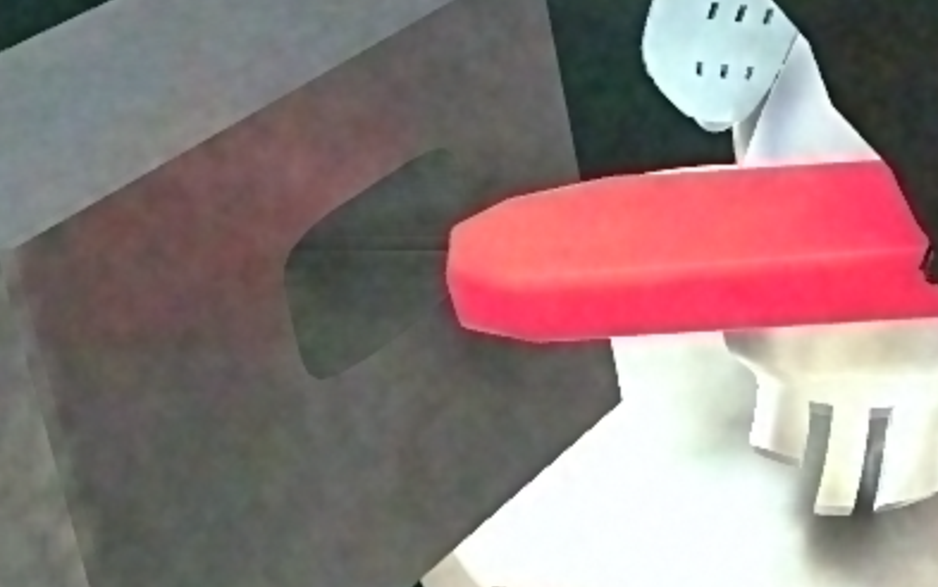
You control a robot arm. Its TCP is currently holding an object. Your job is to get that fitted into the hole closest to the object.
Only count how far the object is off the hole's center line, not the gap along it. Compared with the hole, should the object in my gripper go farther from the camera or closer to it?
It should go closer to the camera.
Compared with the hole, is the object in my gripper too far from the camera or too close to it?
It's too far from the camera.
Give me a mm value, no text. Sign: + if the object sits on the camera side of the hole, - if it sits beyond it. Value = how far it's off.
-7.7
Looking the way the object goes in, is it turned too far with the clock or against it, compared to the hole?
Against it
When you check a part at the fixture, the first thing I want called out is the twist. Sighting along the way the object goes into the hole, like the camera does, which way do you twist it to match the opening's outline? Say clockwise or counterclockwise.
clockwise
